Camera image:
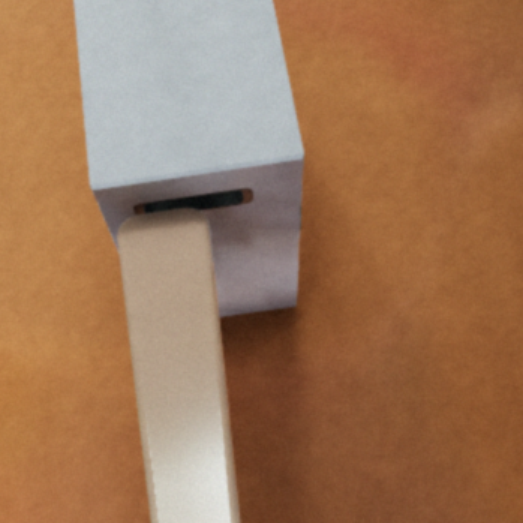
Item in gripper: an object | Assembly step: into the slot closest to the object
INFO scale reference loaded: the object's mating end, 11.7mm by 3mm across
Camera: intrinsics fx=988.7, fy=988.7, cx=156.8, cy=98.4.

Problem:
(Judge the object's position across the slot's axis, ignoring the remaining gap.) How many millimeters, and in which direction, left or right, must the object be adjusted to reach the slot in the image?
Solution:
4 mm, right
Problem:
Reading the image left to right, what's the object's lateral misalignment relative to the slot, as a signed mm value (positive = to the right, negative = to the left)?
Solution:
-4 mm
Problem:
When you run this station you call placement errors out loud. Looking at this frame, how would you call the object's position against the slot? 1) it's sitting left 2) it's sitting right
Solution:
1
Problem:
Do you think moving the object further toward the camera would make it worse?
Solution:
Yes
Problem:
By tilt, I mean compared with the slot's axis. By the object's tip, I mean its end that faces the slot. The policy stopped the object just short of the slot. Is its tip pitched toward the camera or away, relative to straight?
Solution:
Its tip is pitched away from the camera.
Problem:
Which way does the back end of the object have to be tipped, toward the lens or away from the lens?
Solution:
Away from the lens
